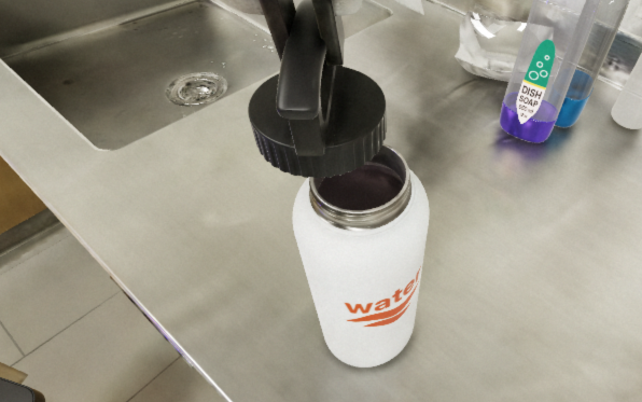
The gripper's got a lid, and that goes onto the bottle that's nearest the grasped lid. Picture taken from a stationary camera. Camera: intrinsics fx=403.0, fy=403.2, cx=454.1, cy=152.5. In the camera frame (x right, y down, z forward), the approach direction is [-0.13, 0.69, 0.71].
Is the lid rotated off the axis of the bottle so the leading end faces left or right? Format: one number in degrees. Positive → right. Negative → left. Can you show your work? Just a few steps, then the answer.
Leading end at [323, 131]
50 mm back along its center line: [312, 53]
If it were straight, that would be at [312, 52]
The difference has a component of 0.6 px left
At about 2.26 px/mm, that's 0.6 / 2.26 = 0.3 mm
Its top leans asin(0.3 / 50) = 0° that way
So: 0

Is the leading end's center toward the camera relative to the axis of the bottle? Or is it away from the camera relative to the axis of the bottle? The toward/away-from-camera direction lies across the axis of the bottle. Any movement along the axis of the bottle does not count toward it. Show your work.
Leading end at [323, 131], bottle at [360, 172]
Gap along the axis ≈ 31.3 mm
Pushed straight on, it lands at [329, 168]
Its miss has a component of 7.9 px away from the camera
Scale that way ≈ 1.23 px/mm
Offset = 7.9 / 1.23 = 6.4 mm
So: Away

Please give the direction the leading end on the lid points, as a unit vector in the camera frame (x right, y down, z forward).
[-0.12, 0.68, 0.72]
